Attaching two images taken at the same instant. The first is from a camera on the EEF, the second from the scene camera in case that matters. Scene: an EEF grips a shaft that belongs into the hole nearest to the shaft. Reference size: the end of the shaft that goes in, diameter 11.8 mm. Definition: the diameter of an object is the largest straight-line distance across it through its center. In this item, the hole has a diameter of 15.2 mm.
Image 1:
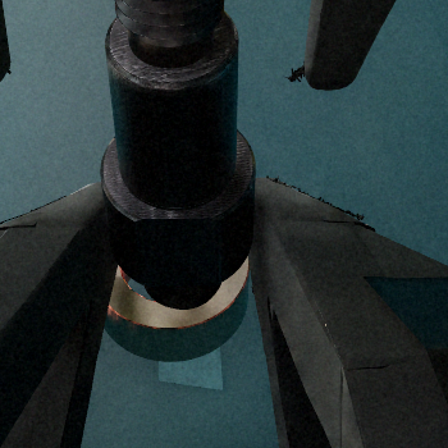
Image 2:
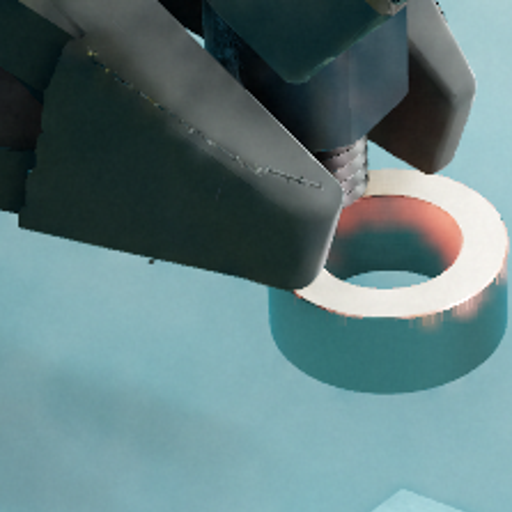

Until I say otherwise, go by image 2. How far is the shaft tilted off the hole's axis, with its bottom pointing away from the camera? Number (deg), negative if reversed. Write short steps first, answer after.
Bottom at (314, 188)
10 mm back along its center line: (311, 108)
If it were straight, that would be at (311, 108)
The difference has a component of 0.1 px nearer to the camera
At about 5.87 px/mm, that's 0.1 / 5.87 = 0.0 mm
Its rear end leans asin(0.0 / 10) = 0° that way
So: 0
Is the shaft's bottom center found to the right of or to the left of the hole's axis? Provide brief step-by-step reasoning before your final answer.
Bottom at (314, 188), hole at (386, 241)
Gap along the axis ≈ 5.3 mm
Pushed straight in, it lands at (316, 229)
Its miss has a component of 69.8 px to the left
Scale that way ≈ 9.72 px/mm
Offset = 69.8 / 9.72 = 7.2 mm
So: left
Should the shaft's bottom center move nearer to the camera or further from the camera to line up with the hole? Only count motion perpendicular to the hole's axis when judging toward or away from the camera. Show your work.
Image 2: bottom at (314, 188), hole at (386, 241)
Image 1: bottom at (181, 281), hole at (169, 260)
Let g be the gap along the axis, d the offset away from image 2's camera, and s the offset to the right in image 2
s ≈ -7.2 mm
In image 2 it looks 5.5 mm out along the axis: 0.79 g + 0.62 d + 0.01 s = 5.5
In image 1 it looks -3.1 mm out along the axis: 0.57 g - 0.42 d + 0.71 s = -3.1
Solving: g = 5.2 mm, d = 2.3 mm
So: nearer
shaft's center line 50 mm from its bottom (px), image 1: (169, 27)
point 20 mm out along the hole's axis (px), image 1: (164, 180)
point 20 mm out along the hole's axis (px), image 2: (382, 81)
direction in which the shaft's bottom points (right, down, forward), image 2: [0.00, 0.74, 0.67]
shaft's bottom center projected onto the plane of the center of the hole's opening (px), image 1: (182, 300)
